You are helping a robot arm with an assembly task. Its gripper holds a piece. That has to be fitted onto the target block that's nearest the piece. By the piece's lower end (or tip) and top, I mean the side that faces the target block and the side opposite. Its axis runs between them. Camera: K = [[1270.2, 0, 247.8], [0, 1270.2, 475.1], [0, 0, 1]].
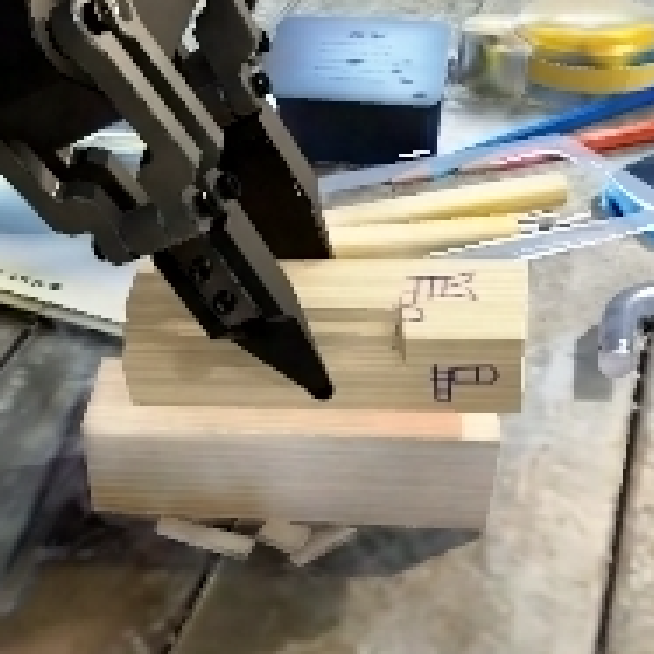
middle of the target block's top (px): [292, 396]
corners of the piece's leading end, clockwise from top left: [157, 330], [525, 334], [521, 413], [132, 405]
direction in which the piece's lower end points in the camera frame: [0.14, 0.69, 0.71]
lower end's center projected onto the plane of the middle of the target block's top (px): [326, 399]
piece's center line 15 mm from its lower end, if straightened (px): [330, 321]
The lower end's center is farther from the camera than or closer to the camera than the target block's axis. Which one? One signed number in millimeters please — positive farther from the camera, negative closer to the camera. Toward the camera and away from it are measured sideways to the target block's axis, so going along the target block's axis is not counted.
-0.9
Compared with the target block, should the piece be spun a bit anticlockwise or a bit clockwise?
anticlockwise
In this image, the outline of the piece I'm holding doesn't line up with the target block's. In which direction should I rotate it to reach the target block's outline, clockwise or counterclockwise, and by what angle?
Counterclockwise, 7.0°.
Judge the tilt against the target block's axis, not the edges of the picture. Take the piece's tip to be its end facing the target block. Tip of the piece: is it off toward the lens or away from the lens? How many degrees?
Away from the lens, 6.8°
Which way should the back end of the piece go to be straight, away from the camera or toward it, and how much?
Away from the camera, 6.8 degrees.
